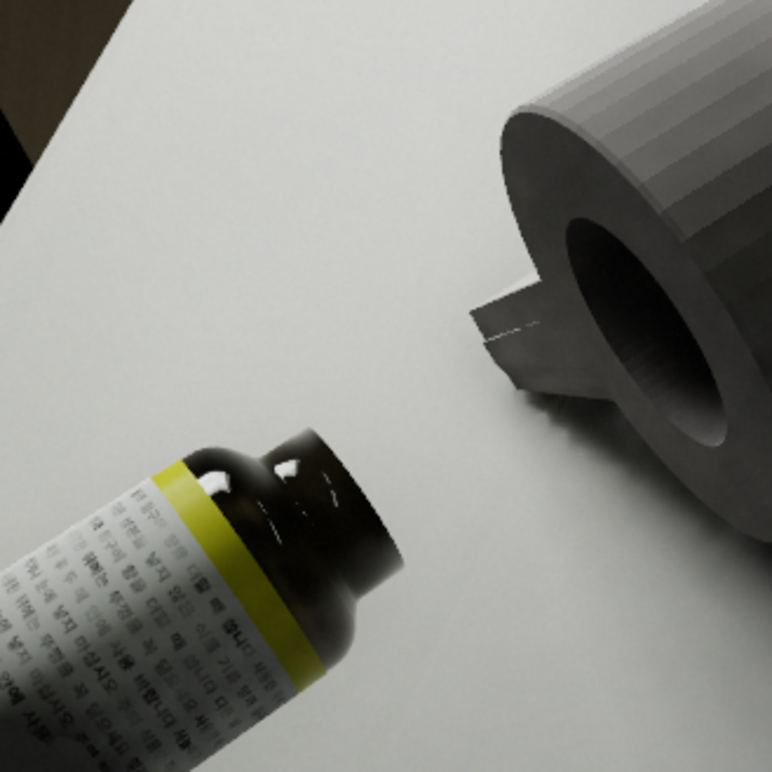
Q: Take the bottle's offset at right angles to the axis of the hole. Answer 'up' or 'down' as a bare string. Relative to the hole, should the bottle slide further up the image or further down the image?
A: down

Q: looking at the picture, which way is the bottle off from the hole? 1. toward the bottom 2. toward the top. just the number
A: 2

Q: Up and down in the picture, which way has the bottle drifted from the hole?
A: Up
